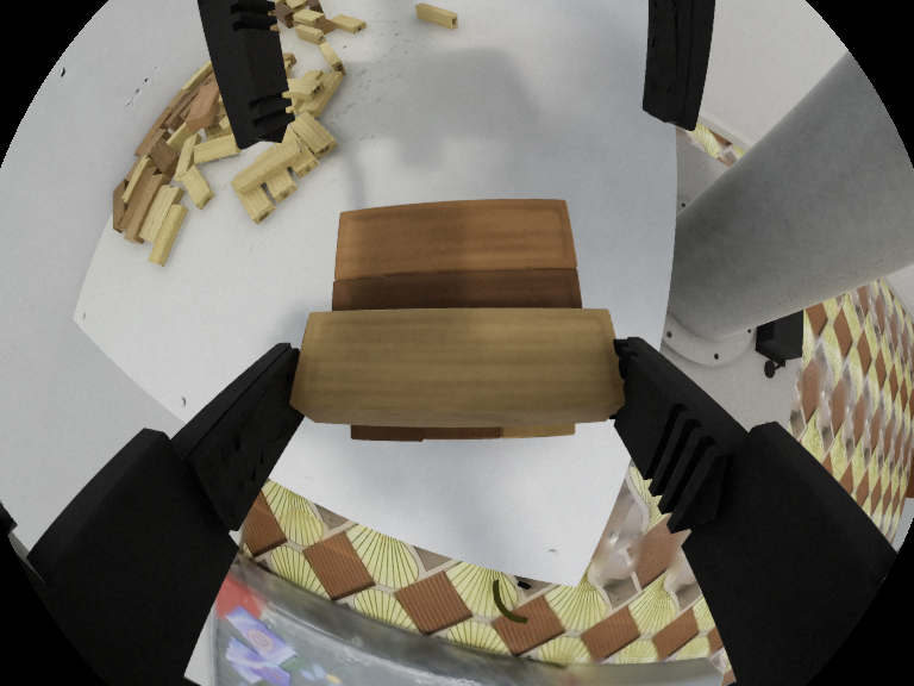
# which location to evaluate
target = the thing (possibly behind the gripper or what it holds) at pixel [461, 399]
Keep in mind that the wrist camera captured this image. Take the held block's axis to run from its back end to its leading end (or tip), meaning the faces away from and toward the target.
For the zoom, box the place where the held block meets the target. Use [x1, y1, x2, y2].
[250, 130, 740, 620]
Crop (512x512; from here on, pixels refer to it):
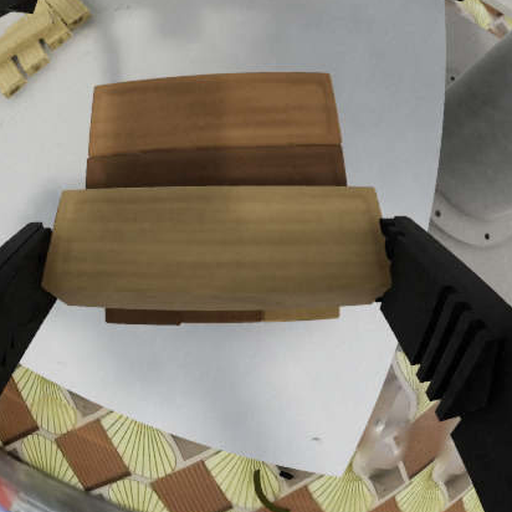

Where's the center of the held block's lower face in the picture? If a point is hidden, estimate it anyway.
[218, 261]

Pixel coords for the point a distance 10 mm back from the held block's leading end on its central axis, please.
[217, 241]

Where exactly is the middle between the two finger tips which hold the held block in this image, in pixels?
[217, 257]

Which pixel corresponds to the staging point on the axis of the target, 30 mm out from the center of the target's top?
[217, 283]

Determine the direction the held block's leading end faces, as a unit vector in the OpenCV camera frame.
[0.03, 0.48, 0.88]

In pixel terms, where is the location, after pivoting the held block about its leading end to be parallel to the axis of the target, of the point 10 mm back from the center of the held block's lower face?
[216, 259]

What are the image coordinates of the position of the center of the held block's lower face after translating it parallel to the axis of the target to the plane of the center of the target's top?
[220, 264]

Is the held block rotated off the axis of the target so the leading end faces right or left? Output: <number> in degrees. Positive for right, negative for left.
-0.5

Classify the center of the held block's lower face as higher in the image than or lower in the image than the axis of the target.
higher

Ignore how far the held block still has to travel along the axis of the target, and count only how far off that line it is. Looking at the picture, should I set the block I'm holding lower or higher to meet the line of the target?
lower

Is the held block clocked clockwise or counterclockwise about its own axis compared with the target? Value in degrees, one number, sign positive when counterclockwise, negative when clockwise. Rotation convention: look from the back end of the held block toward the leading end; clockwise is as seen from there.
-1.3

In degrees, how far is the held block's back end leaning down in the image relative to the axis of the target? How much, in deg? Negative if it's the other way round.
-19.8

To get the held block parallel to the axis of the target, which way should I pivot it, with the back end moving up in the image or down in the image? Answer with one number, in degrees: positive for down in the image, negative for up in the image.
19.8

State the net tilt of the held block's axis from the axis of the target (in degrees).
19.8°

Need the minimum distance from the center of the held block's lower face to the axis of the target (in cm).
0.45 cm
